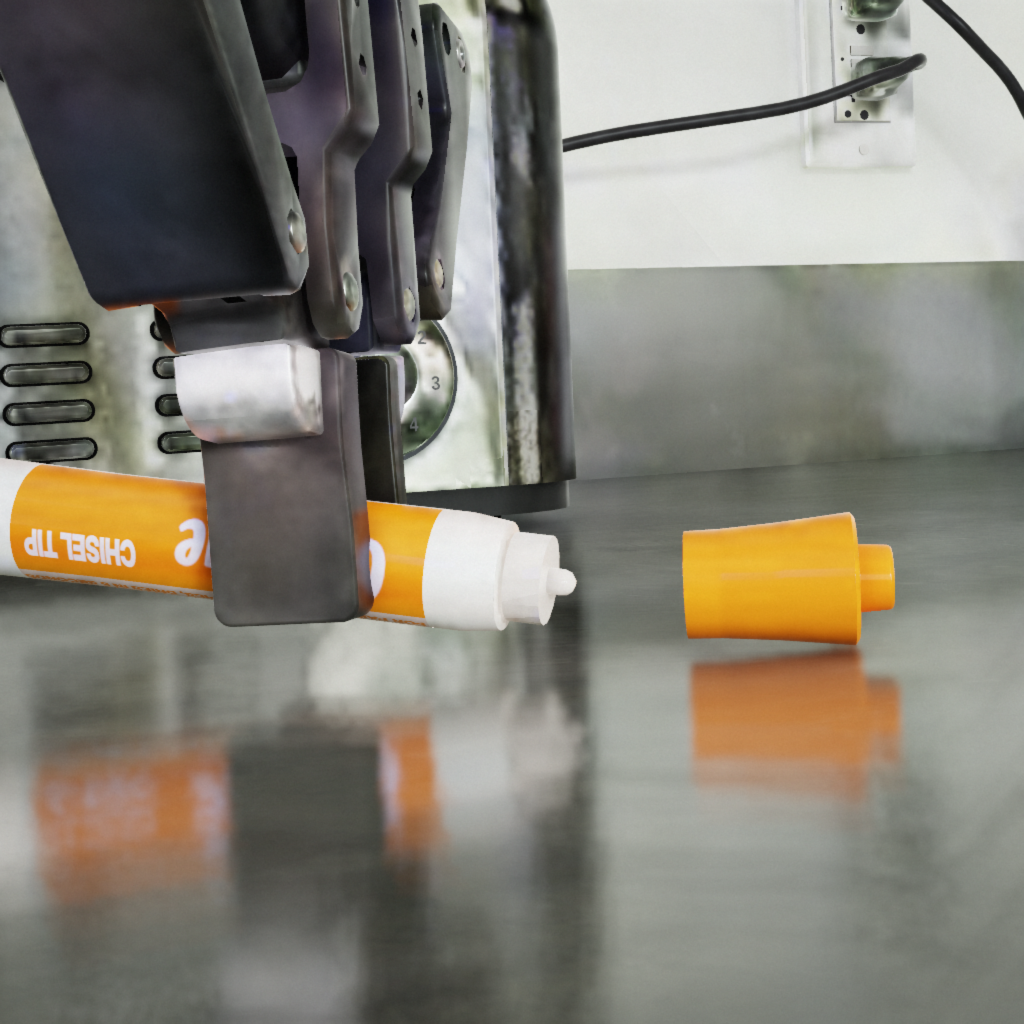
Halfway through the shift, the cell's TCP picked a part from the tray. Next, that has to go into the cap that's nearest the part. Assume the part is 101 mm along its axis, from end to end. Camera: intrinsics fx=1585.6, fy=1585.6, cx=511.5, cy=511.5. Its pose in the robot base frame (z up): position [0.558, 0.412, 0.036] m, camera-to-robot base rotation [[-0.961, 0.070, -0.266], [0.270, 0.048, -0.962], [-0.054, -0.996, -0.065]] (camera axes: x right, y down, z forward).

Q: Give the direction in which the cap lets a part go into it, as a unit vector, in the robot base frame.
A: [-0.91, 0.42, 0.00]

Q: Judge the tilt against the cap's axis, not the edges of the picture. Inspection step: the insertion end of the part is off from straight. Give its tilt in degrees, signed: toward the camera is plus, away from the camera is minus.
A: 3.7°

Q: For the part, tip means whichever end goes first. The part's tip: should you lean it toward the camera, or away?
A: away

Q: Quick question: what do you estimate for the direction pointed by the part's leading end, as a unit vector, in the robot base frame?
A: [-0.86, 0.49, -0.14]

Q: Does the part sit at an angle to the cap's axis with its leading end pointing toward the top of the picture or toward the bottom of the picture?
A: Down

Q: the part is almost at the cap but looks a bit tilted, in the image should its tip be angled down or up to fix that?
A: its tip should be angled up.

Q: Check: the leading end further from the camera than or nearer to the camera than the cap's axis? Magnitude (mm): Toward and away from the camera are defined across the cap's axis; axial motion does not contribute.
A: Unclear from this view: somewhere between 9.0 mm nearer and 3.0 mm further. A closer look or another angle would help.

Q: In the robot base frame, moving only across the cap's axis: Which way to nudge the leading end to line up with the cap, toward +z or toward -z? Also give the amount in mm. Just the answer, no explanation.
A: 1.4 mm -z

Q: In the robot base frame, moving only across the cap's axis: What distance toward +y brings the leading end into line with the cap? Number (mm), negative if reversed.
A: -5.5

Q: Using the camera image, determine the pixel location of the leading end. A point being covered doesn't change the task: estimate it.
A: (576, 583)

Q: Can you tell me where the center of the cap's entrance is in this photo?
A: (686, 584)

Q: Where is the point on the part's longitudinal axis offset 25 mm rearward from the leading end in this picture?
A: (406, 564)

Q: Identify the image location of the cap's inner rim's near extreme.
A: (683, 584)

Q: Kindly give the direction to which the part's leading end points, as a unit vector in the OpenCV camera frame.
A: [0.97, 0.10, -0.23]

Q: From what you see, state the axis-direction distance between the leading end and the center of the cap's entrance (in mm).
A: 15.1

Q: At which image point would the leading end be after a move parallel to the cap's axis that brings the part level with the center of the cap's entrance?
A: (683, 579)
